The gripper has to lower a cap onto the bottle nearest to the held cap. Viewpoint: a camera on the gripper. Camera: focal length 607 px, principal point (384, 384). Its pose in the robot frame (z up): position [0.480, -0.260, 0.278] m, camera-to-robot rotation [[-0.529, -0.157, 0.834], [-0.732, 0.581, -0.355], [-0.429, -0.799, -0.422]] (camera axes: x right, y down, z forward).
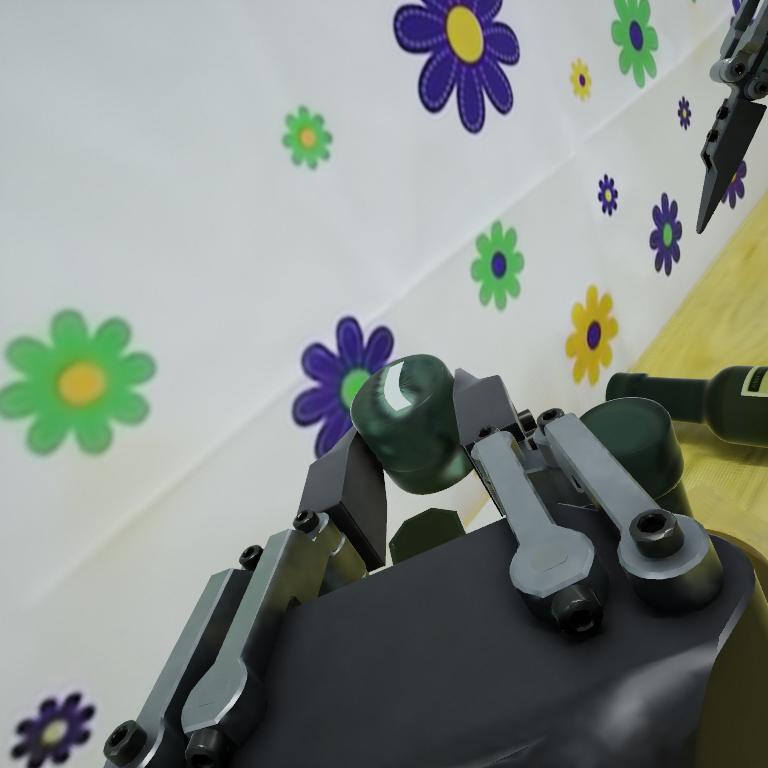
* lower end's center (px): (440, 456)
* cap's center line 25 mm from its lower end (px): (401, 396)
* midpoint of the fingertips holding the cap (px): (415, 397)
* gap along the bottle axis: 23.4 mm
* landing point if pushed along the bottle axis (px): (468, 511)
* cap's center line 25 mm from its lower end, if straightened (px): (405, 389)
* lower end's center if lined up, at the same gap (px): (393, 483)
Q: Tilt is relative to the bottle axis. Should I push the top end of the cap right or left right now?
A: Right
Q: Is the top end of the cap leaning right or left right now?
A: Left
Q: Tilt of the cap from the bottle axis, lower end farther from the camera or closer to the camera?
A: farther
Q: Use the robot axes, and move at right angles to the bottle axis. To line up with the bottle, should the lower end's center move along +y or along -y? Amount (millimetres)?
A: +y, 15.2 mm
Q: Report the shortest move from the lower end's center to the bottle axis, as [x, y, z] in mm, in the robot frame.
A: [5.3, 15.2, 0.0]
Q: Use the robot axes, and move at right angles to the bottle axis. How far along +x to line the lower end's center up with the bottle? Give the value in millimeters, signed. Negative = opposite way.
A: 5.3
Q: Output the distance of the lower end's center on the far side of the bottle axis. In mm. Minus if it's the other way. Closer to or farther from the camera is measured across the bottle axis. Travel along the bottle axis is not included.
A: 0.7
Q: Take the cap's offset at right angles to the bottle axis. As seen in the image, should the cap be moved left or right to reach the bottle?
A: Left
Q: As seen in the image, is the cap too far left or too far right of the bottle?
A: Too far right
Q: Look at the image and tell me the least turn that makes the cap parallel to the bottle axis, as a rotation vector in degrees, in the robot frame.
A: [6, 3, 0]
